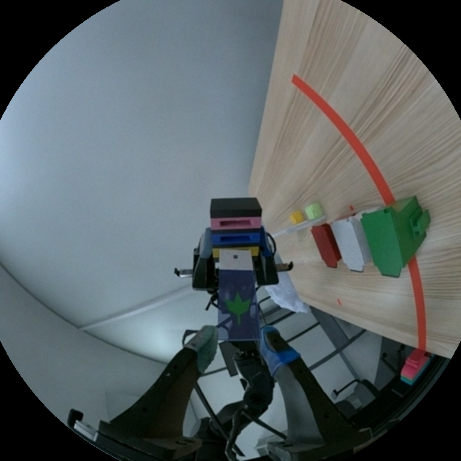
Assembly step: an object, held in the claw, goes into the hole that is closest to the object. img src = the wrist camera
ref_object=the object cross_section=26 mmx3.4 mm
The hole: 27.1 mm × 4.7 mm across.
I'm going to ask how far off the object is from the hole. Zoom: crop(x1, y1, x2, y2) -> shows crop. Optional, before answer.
crop(170, 230, 330, 390)
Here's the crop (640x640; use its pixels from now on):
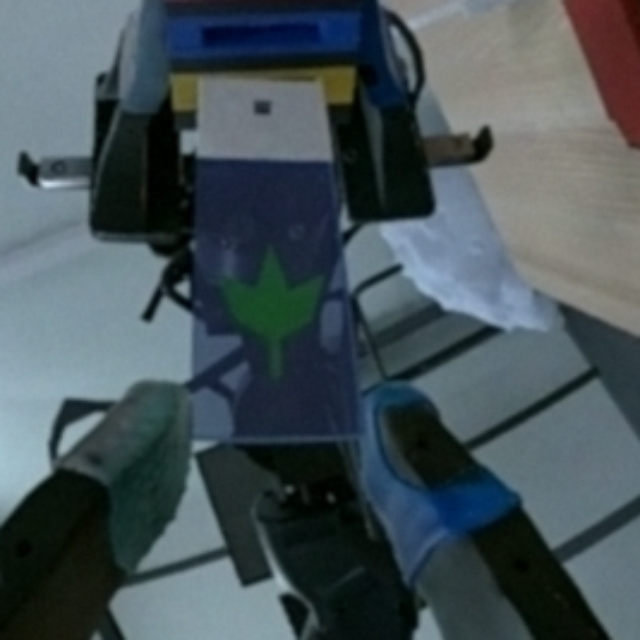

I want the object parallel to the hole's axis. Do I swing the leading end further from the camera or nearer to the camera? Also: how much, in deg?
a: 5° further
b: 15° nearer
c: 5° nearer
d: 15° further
a

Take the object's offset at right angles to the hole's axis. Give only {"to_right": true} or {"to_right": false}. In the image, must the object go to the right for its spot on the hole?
{"to_right": true}

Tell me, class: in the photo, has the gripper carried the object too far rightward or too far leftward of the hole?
It has carried it too far leftward.

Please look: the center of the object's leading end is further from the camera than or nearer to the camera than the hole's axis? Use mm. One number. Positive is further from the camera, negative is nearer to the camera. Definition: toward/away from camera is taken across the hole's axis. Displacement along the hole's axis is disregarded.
2.6

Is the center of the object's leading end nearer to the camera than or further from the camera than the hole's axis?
Further

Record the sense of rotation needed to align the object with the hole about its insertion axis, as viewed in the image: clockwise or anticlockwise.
anticlockwise

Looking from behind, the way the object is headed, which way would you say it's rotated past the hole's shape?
Clockwise.

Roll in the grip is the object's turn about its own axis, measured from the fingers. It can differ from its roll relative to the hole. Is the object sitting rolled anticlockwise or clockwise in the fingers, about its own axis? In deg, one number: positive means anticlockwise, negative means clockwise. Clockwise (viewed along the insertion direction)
-6
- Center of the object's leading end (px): (261, 84)
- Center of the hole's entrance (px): (264, 34)
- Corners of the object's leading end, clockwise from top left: (200, 76), (322, 81), (320, 92), (199, 87)
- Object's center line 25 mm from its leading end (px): (265, 176)
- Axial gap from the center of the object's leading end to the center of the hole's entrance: 14.5 mm
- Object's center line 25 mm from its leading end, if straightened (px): (270, 168)
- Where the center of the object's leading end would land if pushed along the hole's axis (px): (256, 44)
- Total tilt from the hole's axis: 6°
